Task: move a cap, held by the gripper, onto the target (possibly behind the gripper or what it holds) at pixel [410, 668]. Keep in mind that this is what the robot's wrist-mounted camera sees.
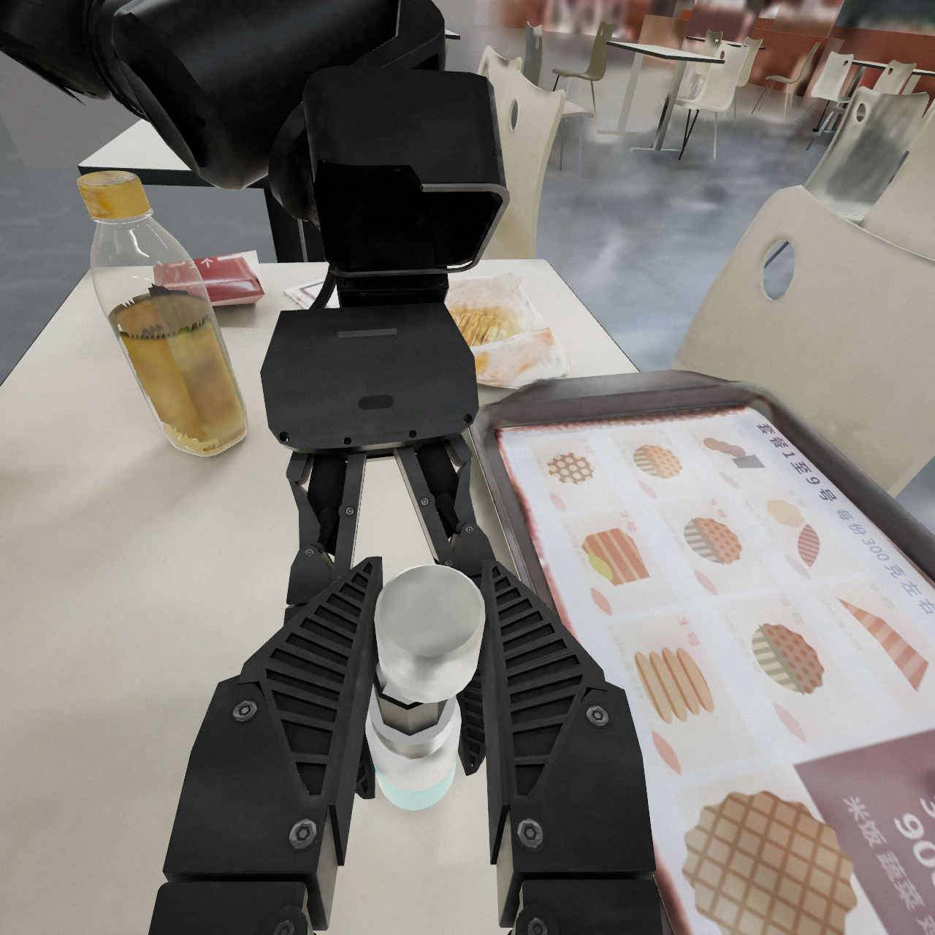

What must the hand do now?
Move the cap 5.8 mm to the left and 1.2 mm nearer to the camera. Then push it straight on.

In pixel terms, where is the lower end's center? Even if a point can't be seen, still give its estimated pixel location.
[429, 651]

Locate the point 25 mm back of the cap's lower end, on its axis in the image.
[430, 608]

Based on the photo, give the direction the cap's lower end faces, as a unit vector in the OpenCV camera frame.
[-0.07, 0.73, 0.68]

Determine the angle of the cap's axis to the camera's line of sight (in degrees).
26 deg

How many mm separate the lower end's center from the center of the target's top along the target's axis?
7.8 mm

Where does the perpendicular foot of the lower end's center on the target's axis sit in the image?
[410, 657]

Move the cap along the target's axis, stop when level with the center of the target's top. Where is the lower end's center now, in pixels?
[429, 663]
